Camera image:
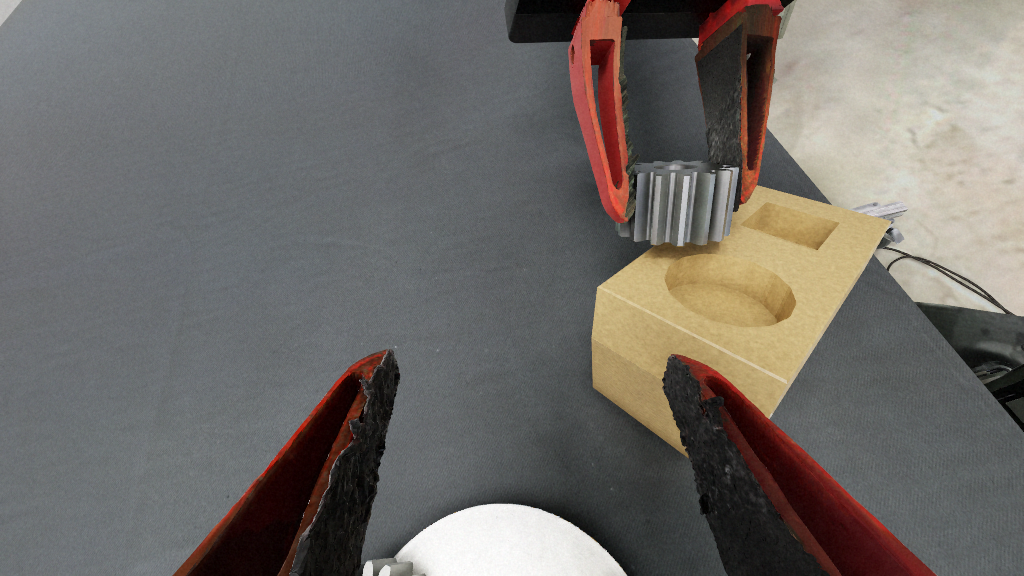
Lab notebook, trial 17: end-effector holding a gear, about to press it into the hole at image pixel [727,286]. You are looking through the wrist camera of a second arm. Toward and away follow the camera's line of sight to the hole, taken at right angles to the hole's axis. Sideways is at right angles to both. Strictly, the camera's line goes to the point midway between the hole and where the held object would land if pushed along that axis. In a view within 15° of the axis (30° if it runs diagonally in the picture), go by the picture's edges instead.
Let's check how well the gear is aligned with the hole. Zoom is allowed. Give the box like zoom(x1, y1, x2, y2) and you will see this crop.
zoom(490, 100, 840, 450)
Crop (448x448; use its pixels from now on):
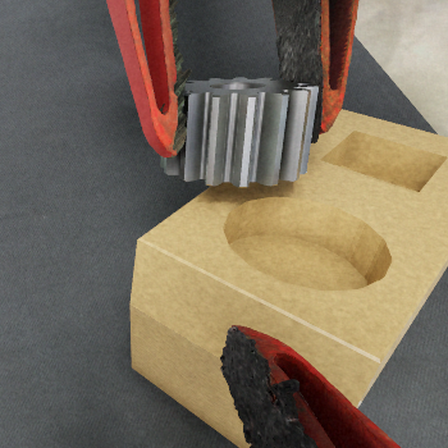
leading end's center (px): (230,168)
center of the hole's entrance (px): (303,238)
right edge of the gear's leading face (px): (306,172)
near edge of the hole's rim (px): (296,285)
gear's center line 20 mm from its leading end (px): (236,102)
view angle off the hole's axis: 56°
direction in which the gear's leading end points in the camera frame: [0.05, 0.92, 0.38]
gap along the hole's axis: 8.5 mm
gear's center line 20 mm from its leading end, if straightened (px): (243,107)
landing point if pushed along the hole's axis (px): (225,191)
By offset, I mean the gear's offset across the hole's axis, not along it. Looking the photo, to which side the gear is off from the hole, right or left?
Left
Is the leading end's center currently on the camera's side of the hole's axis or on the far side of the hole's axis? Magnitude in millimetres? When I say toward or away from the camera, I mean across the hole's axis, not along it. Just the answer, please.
far side, 16.4 mm
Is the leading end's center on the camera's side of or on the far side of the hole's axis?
far side
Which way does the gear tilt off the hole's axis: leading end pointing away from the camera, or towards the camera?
towards
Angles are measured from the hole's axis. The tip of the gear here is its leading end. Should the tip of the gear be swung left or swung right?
It should be swung left.
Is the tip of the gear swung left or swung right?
It's swung right.
